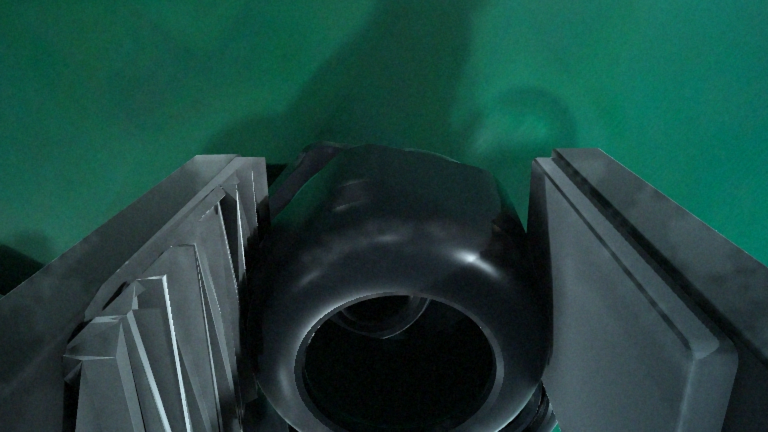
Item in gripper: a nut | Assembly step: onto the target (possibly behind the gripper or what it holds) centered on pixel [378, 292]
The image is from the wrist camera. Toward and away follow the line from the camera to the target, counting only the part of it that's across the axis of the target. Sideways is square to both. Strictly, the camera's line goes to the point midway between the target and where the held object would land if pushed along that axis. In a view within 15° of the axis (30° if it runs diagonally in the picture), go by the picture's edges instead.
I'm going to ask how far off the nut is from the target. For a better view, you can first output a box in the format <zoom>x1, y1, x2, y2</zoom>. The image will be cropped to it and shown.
<zoom>220, 0, 630, 410</zoom>
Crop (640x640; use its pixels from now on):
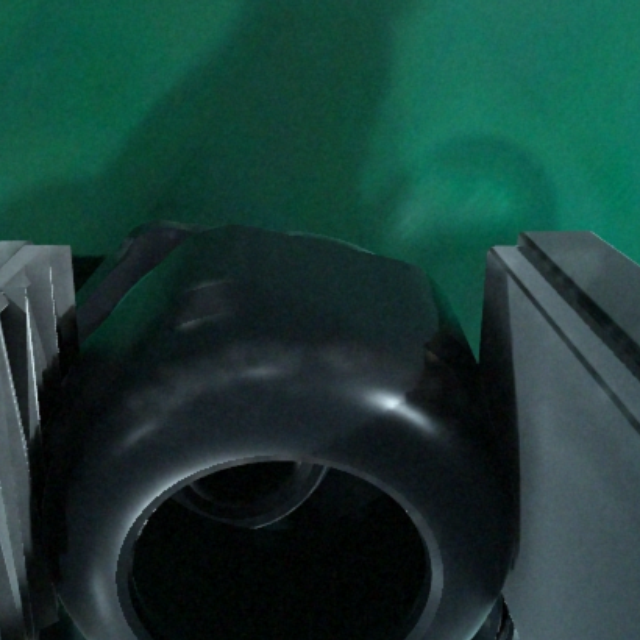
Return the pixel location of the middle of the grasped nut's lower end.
(274, 401)
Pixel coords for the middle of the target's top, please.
(247, 457)
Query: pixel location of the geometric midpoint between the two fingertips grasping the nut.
(276, 382)
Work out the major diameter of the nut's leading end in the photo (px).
371 px
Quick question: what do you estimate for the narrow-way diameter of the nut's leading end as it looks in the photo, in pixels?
315 px
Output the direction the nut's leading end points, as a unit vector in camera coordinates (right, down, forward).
[0.01, -0.47, 0.88]
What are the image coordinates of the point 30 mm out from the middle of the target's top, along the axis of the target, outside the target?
(335, 624)
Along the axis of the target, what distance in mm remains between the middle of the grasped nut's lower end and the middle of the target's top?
9 mm
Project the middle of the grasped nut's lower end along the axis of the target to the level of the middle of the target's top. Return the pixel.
(251, 366)
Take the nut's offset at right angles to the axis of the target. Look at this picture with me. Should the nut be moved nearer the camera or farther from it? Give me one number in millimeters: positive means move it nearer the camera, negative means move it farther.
-10 mm
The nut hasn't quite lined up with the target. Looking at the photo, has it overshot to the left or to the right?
It has overshot to the right.
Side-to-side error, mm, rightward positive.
6 mm
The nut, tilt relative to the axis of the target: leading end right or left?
right
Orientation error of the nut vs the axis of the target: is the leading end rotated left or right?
right
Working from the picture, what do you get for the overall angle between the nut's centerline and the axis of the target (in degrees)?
17°
